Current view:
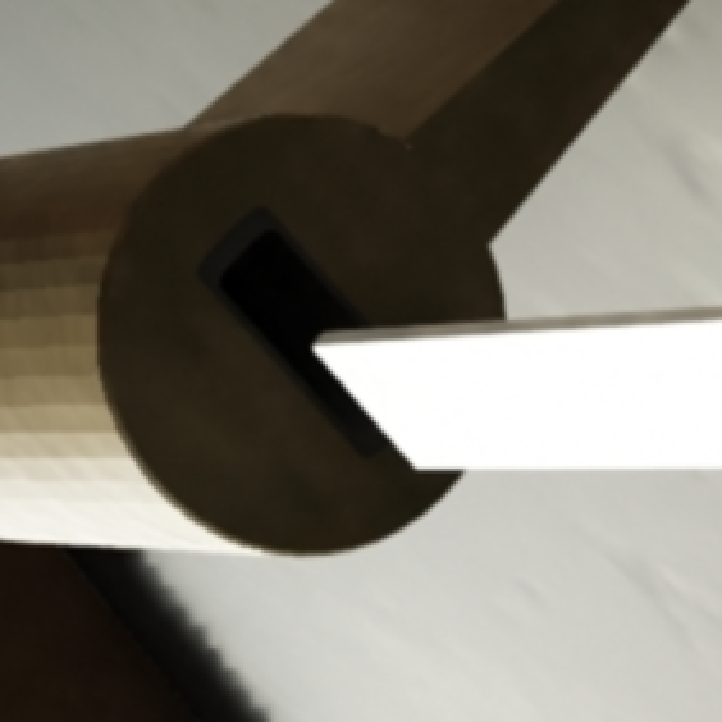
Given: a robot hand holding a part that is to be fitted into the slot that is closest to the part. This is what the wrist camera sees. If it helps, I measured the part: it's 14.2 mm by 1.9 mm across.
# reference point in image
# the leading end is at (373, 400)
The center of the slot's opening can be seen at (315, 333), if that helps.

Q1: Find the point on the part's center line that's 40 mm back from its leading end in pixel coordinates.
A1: (653, 391)
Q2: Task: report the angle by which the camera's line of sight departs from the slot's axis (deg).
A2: 28°
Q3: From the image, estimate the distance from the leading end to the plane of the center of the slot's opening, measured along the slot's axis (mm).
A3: 21.0 mm
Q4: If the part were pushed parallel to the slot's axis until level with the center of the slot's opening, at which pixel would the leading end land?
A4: (253, 402)
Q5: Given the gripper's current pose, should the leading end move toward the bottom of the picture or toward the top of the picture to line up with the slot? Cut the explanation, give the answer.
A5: up
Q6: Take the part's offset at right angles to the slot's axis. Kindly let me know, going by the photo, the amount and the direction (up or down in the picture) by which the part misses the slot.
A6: Down, 5.9 mm
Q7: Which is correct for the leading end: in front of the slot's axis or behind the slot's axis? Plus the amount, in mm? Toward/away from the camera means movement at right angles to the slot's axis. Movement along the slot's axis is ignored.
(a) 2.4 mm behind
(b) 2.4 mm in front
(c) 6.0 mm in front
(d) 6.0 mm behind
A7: c
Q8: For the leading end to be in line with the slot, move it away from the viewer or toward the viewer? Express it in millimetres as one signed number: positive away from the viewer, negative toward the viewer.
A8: 6.0
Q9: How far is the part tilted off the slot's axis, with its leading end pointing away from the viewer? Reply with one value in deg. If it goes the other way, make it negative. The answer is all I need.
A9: -1
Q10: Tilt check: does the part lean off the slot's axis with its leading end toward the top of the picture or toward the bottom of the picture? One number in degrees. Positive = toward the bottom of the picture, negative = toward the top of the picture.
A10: 0
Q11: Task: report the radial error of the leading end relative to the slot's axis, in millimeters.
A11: 8.4 mm
